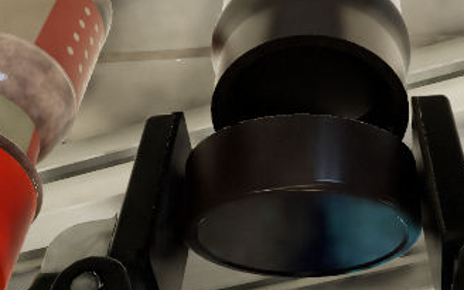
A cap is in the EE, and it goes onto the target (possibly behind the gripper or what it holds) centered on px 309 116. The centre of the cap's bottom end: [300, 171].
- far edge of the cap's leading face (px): [300, 216]
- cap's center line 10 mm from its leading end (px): [301, 219]
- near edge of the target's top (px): [311, 34]
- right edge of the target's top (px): [410, 118]
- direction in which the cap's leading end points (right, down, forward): [-0.01, -0.81, 0.59]
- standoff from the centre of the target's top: 9 mm
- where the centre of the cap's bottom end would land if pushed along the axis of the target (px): [301, 139]
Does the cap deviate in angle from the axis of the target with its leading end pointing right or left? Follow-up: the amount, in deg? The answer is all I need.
1° left
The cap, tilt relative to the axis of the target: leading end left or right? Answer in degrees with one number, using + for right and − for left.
-1
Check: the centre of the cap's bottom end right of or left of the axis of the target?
left
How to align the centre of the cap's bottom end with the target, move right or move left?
right
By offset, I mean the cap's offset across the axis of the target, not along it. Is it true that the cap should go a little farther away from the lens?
No
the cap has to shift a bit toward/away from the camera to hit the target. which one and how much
toward, 6 mm
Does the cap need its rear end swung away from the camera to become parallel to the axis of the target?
no
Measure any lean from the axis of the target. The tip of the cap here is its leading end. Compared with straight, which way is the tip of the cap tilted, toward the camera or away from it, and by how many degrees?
Toward the camera, 20°
